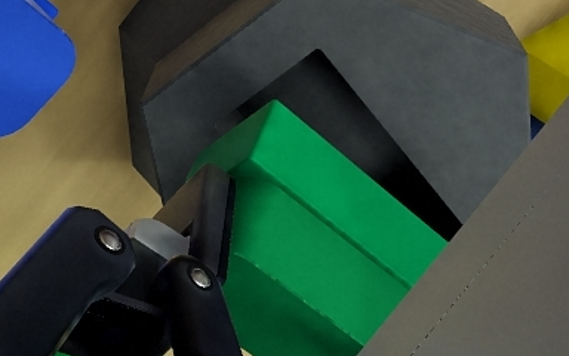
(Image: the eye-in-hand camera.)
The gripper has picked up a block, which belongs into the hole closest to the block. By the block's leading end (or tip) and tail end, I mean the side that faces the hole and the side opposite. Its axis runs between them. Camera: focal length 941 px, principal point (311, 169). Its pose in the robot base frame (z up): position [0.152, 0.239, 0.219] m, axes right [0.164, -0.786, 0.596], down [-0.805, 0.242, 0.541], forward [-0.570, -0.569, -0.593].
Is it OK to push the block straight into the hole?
Not yet. Tilt the block's tail end 16.1 deg right and 19.6 deg towards the camera, pivoting on its leading end. Roll it 8.3 deg clockwise, as seen from its tail end. Move the block 3.7 mm right. Then push it straight in.
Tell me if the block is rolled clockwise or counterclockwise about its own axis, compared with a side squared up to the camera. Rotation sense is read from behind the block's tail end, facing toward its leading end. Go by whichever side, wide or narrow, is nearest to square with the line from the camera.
Clockwise
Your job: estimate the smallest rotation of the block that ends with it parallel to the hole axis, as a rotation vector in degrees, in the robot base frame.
[11, 16, -15]
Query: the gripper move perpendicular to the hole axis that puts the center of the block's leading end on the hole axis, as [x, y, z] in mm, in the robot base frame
[0.5, -2.9, 2.2]
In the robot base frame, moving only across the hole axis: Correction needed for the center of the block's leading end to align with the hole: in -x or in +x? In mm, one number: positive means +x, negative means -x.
0.5
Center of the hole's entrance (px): (344, 180)
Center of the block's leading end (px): (331, 205)
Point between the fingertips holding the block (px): (303, 273)
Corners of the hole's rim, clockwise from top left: (212, 125), (318, 46), (469, 233), (367, 298)
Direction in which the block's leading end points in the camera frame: [0.25, -0.70, 0.66]
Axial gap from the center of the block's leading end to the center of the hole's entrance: 13.5 mm
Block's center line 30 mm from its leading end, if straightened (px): (334, 271)
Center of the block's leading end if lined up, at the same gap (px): (346, 205)
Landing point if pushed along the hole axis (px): (330, 180)
